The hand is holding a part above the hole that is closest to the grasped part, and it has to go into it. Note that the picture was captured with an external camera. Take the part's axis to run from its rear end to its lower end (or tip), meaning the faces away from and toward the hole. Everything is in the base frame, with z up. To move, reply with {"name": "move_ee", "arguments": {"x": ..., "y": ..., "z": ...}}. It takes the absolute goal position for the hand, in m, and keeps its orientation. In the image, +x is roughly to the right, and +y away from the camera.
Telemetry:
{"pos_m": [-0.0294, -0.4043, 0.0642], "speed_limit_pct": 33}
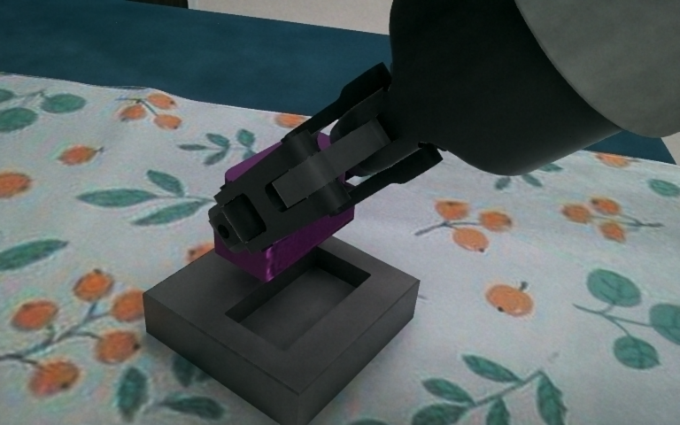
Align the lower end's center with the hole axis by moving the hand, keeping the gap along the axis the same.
{"name": "move_ee", "arguments": {"x": -0.0214, "y": -0.4261, "z": 0.0642}}
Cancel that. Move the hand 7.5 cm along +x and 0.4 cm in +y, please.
{"name": "move_ee", "arguments": {"x": 0.0456, "y": -0.4003, "z": 0.0642}}
